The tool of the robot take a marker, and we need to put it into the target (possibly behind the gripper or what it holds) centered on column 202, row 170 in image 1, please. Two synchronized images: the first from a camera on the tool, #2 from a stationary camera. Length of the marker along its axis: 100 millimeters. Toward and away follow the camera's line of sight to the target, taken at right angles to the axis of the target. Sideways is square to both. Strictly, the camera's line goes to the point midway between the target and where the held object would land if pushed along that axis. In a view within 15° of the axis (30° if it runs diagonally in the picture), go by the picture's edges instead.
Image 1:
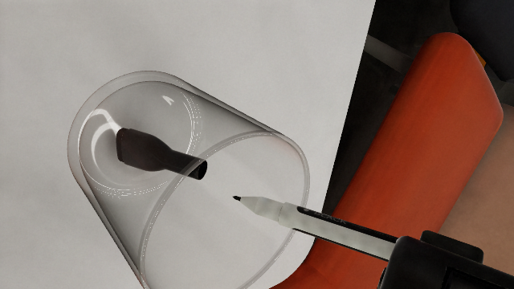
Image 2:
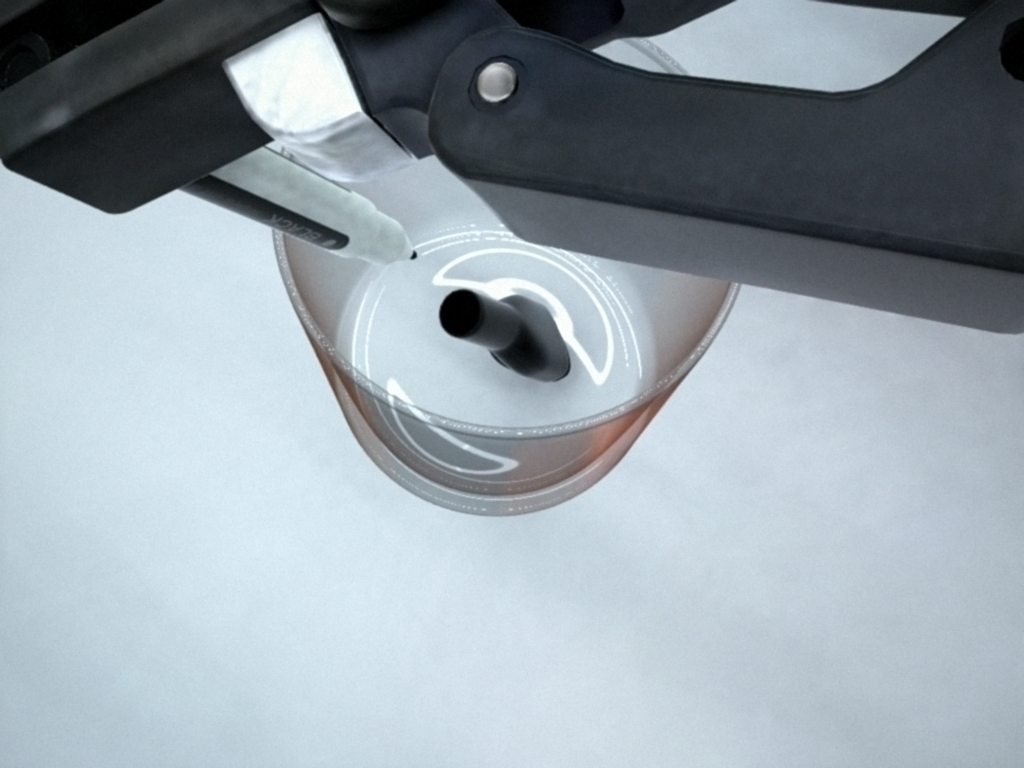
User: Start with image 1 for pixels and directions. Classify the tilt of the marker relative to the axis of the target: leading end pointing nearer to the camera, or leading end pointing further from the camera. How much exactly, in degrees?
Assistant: further, 4°
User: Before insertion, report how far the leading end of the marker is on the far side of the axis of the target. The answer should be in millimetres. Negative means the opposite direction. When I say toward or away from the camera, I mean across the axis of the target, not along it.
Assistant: +2
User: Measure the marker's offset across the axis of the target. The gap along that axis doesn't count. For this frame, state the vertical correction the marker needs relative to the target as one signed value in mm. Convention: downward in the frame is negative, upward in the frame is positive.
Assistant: +8 mm
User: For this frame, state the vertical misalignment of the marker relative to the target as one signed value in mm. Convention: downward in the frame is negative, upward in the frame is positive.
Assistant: -8 mm
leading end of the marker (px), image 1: (231, 196)
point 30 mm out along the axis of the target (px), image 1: (260, 188)
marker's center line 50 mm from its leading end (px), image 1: (335, 230)
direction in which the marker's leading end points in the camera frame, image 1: [-0.90, -0.24, 0.35]
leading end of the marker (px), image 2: (417, 257)
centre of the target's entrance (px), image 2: (460, 312)
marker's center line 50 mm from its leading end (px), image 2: (273, 190)
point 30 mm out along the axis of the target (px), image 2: (384, 286)
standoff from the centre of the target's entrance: 17 mm
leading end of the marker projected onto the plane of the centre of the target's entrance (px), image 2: (458, 274)
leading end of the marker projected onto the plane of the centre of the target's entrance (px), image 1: (199, 185)
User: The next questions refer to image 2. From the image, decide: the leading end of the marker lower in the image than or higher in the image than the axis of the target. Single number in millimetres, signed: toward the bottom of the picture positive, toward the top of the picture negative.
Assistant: -7
